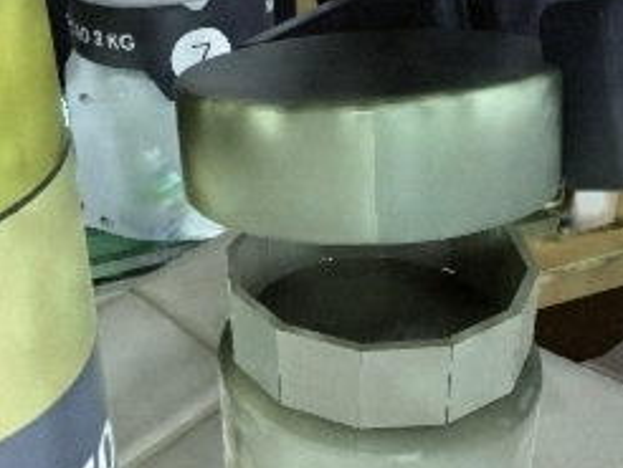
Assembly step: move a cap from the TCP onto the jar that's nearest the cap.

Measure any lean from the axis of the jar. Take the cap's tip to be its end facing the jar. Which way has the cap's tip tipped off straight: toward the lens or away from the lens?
Toward the lens, by 11°.
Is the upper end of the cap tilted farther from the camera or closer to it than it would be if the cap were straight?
farther
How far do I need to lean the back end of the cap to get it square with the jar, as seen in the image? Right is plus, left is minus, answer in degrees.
3°
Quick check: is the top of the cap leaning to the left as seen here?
Yes.
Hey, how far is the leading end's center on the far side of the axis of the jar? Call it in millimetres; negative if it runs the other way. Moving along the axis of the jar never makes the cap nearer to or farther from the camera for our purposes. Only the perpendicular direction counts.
-1.8
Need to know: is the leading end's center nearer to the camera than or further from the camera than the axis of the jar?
nearer
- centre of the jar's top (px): [375, 257]
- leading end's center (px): [364, 180]
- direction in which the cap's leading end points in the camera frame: [0.11, 0.94, 0.34]
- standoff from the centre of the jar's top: 12.1 mm
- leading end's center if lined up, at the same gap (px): [377, 173]
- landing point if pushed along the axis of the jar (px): [363, 264]
